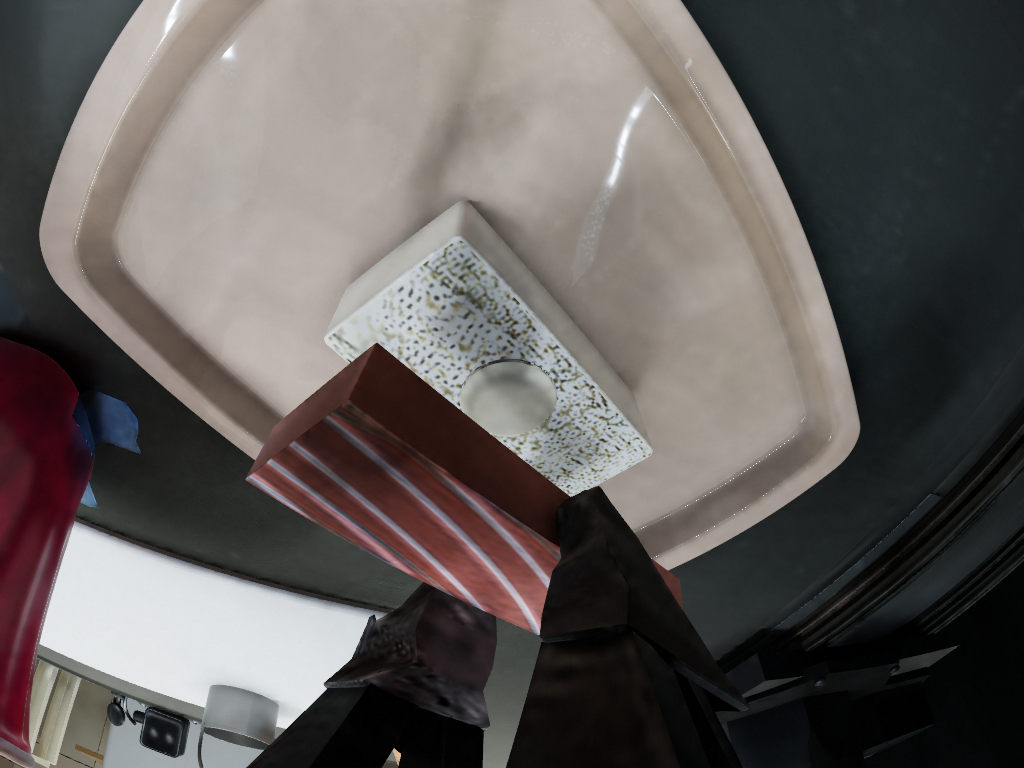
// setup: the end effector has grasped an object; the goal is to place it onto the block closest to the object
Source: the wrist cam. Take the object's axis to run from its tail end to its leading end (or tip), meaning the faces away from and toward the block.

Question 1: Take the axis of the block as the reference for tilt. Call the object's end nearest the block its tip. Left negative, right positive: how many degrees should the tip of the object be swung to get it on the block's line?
-5.1°
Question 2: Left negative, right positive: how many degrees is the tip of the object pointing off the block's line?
5.1°
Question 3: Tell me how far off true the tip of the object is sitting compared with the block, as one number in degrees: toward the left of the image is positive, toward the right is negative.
-5.1°
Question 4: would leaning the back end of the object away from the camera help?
no
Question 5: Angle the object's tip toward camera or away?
away
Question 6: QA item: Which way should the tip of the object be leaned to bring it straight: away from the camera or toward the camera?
The tip should be leaned 4.7° away from the camera.
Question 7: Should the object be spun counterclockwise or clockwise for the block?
Clockwise
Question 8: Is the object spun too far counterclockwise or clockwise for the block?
Counterclockwise
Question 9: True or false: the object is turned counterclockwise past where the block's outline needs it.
True
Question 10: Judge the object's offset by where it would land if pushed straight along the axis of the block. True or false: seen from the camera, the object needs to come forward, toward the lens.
False
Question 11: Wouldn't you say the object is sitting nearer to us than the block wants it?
Yes
